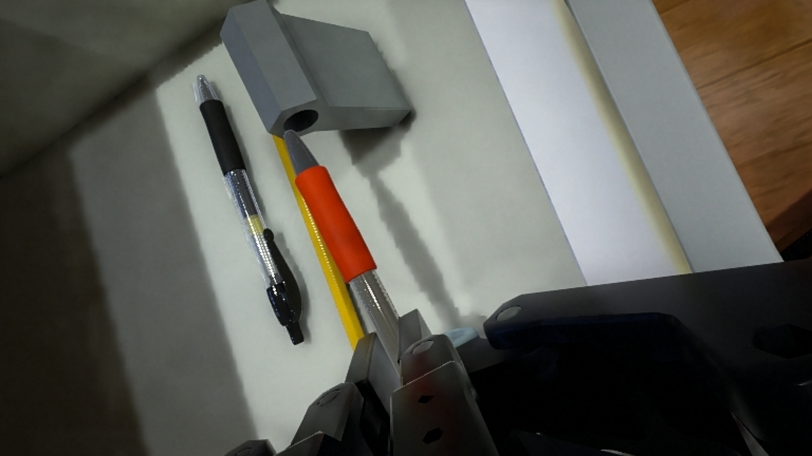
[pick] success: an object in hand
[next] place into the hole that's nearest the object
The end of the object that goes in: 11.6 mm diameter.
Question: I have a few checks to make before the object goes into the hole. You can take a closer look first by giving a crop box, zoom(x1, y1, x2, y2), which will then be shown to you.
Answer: zoom(210, 80, 350, 220)
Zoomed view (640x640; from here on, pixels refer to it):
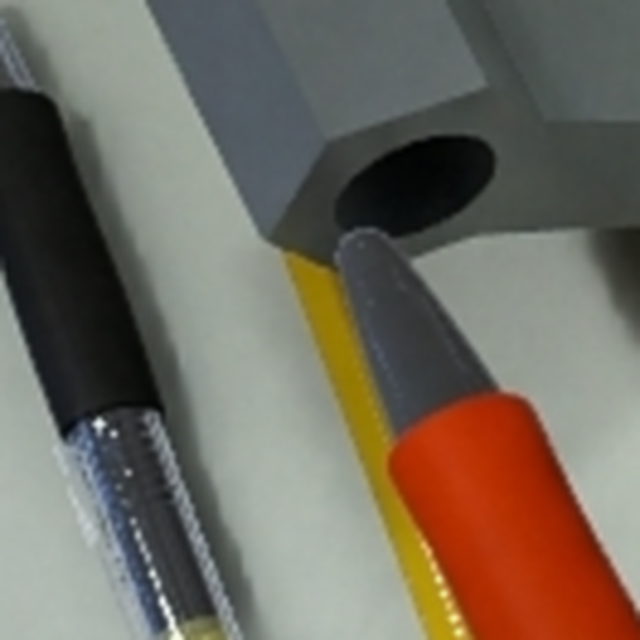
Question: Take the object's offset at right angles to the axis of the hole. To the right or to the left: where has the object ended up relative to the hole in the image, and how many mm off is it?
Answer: To the left, 5.5 mm
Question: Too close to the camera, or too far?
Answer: Too far.
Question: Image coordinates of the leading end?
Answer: (359, 242)
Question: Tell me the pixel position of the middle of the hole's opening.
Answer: (416, 188)
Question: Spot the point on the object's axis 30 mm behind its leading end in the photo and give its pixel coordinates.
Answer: (534, 585)
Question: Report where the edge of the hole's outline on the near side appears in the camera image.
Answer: (397, 147)
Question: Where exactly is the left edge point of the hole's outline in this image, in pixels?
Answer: (336, 224)
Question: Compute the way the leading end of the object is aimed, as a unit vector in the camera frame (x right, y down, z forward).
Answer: [-0.47, -0.86, 0.19]
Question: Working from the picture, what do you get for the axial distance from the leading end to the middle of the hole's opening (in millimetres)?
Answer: 0.8 mm
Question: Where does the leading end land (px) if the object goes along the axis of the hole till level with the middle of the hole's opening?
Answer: (355, 233)
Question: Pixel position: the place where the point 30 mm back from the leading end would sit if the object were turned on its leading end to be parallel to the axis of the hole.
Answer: (532, 589)
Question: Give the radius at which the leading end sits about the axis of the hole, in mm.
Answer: 6.0 mm
